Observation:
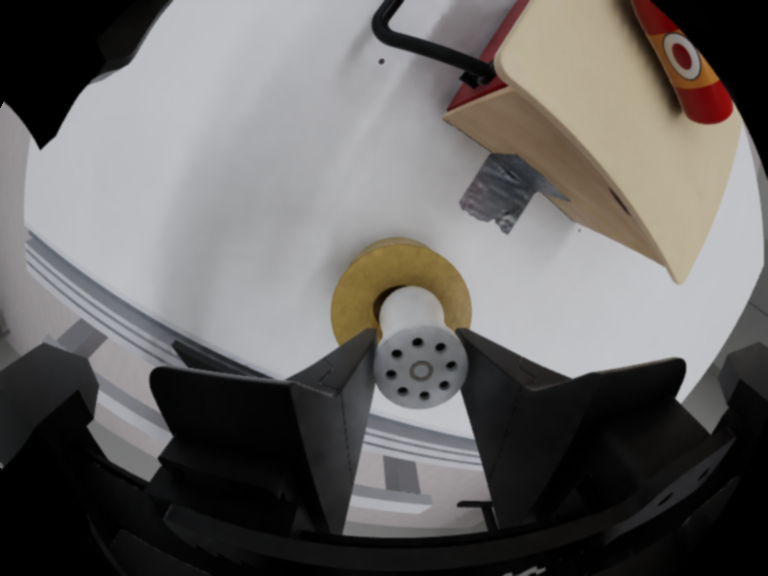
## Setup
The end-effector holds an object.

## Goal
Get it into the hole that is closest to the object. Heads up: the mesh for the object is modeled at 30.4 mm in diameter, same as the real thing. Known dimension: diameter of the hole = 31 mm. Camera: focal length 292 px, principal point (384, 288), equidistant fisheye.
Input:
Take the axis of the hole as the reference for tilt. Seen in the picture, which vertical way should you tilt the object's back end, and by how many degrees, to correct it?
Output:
Up, 3°
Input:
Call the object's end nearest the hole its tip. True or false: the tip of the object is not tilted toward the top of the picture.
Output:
False
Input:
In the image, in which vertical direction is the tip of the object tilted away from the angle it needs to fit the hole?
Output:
Up
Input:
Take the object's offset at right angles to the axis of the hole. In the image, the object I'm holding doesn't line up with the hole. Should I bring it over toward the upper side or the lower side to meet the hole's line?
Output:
lower
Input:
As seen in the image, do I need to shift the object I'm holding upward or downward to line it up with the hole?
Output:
downward
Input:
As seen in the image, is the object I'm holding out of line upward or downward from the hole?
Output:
upward
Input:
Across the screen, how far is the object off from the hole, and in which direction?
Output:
4.5 mm to the right
